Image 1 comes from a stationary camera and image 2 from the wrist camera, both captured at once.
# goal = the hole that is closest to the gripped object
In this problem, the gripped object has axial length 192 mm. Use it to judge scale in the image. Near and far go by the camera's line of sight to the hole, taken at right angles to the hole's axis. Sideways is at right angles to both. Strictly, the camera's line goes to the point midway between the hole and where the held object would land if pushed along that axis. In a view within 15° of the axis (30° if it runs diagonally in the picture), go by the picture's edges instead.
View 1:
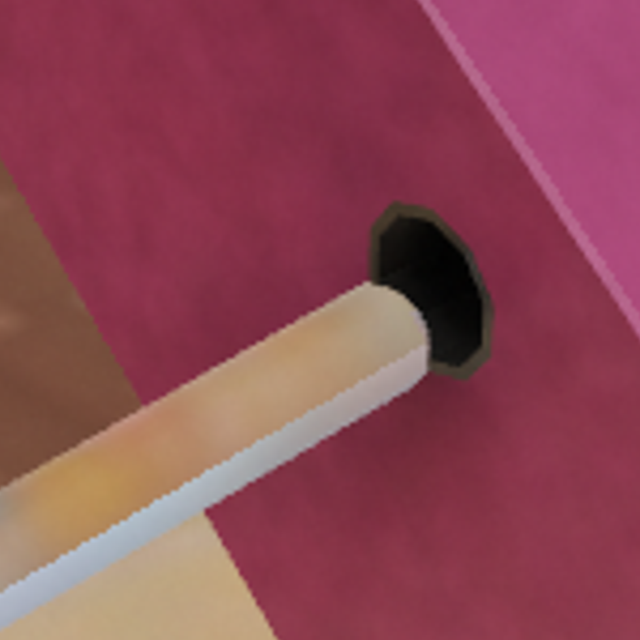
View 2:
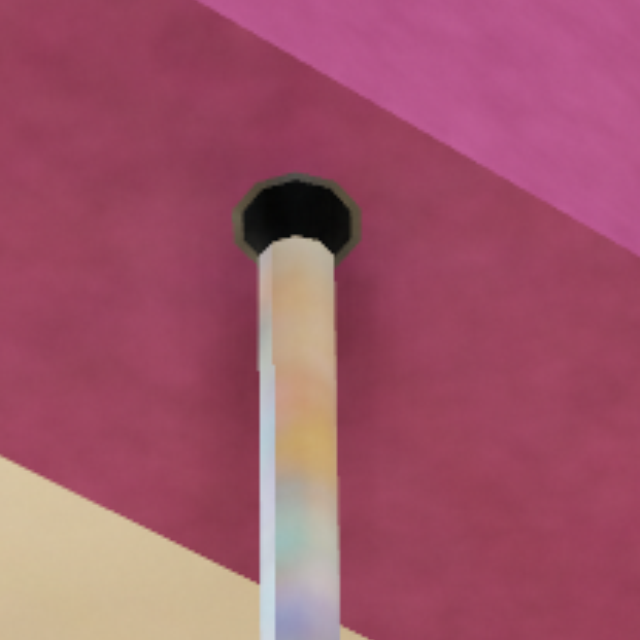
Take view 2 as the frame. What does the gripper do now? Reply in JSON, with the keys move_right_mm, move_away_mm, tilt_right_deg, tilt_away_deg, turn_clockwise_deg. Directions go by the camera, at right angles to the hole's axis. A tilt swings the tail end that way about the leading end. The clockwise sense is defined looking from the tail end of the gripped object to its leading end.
{"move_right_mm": 0.1, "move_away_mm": -1.6, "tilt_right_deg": 0, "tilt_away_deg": -6, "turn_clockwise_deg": 0}
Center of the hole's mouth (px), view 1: (429, 290)
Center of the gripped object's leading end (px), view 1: (410, 321)
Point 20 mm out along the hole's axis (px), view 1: (154, 415)
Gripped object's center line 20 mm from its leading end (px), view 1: (138, 479)
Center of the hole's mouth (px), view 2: (296, 225)
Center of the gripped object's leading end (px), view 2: (296, 250)
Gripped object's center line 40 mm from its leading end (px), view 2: (300, 622)
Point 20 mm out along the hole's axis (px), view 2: (296, 383)
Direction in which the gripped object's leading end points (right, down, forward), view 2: [0.03, -0.81, 0.58]
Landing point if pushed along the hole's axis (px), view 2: (296, 240)
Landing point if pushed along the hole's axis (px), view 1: (427, 313)

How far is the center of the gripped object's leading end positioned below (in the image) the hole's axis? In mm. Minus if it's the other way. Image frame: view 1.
1.2

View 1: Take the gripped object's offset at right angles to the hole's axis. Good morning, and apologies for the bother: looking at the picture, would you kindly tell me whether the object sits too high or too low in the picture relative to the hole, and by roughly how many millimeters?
Too low, by 1.2 mm
